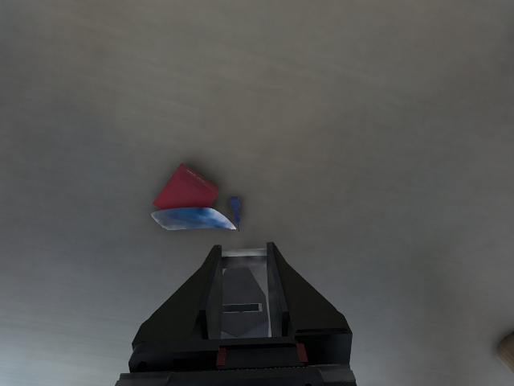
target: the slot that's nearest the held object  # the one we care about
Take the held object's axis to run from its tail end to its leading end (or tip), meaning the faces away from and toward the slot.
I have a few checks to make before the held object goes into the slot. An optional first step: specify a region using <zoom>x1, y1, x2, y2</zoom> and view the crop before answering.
<zoom>180, 250, 300, 370</zoom>
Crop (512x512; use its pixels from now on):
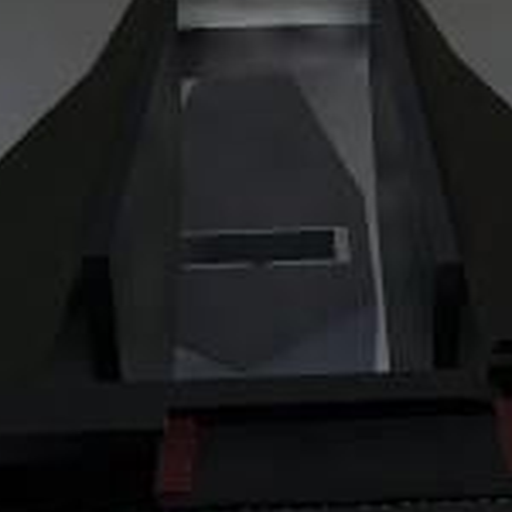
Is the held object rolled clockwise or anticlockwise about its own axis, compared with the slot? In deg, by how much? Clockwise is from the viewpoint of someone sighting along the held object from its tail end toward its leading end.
clockwise, 0.7°
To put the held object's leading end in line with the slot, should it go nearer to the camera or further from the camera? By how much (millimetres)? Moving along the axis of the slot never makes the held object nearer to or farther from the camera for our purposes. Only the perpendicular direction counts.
further, 4.8 mm
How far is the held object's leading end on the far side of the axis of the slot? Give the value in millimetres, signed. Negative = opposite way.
-4.8
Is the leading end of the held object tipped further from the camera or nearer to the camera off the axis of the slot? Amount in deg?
further, 13.6°
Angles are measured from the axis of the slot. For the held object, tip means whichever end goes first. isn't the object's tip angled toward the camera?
no
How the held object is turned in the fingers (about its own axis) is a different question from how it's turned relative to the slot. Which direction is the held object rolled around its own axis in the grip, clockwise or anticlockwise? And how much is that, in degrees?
anticlockwise, 0.4°
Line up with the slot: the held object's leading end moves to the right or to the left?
left
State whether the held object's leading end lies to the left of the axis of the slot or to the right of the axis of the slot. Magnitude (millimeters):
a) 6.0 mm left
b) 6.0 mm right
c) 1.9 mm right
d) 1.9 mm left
b
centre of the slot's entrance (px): [244, 248]
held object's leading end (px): [279, 61]
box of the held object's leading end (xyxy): [180, 43, 377, 79]
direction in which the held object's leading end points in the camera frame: [-0.01, 0.82, 0.57]
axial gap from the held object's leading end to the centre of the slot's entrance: 41.0 mm
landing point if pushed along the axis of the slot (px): [280, 268]
